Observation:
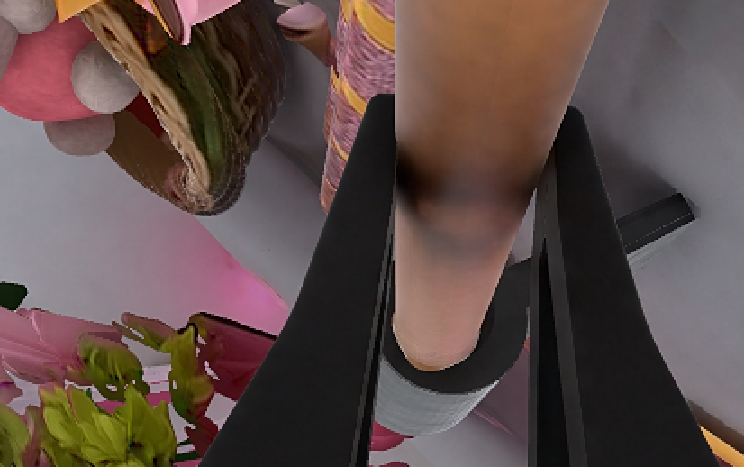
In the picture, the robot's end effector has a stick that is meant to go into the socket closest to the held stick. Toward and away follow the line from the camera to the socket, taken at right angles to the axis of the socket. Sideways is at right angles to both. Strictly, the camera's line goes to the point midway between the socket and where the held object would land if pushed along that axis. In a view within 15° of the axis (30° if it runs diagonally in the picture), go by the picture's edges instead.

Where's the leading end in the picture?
[436, 327]
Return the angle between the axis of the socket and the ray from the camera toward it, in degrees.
17.1°
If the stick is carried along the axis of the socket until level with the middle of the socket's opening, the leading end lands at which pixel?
[433, 332]
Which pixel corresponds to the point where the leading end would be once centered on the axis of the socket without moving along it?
[453, 310]
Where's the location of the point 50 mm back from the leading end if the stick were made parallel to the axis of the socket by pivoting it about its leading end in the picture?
[476, 259]
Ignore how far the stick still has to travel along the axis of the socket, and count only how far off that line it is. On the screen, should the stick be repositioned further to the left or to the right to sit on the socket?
It should be repositioned further to the right.
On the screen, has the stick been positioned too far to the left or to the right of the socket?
It has been positioned too far to the left.
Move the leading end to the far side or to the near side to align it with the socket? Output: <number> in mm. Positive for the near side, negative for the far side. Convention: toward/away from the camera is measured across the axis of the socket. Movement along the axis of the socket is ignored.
-5.2
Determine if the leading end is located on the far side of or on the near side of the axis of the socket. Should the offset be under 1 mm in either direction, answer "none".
Near side
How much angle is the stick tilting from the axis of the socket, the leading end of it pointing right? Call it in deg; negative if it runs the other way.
3.4
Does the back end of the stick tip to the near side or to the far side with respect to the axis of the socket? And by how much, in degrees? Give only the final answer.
Near side, 6.8°
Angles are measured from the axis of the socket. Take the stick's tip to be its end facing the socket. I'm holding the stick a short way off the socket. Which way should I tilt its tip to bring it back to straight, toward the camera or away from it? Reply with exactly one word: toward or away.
toward
